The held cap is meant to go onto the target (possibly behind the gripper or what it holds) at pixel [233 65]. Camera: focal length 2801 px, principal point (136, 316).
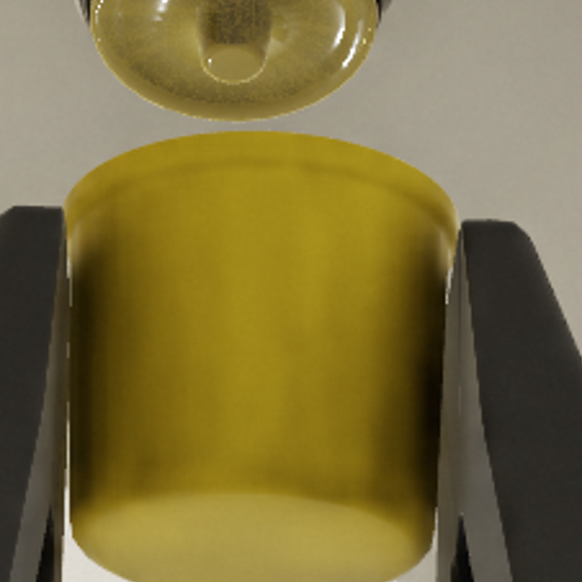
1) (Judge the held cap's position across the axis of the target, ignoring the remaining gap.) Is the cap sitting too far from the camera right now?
Yes

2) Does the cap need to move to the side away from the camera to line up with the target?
No

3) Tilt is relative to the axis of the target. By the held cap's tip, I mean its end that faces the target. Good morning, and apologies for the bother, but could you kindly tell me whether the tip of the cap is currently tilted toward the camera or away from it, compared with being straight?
Toward

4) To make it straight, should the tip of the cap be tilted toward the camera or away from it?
The tip should be tilted 14° away from the camera.

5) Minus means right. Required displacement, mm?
1.5 mm

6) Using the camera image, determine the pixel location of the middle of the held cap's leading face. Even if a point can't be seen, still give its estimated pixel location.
(259, 222)

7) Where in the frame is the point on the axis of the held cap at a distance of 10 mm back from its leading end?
(255, 390)

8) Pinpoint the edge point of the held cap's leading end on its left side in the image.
(61, 218)

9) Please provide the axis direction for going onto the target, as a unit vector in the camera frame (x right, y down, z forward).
[0.03, -0.78, 0.62]

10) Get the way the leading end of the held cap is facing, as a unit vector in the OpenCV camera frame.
[0.04, -0.91, 0.41]

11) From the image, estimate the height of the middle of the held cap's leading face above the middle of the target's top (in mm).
4.1 mm

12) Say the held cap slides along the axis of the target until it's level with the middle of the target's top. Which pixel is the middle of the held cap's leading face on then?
(259, 166)
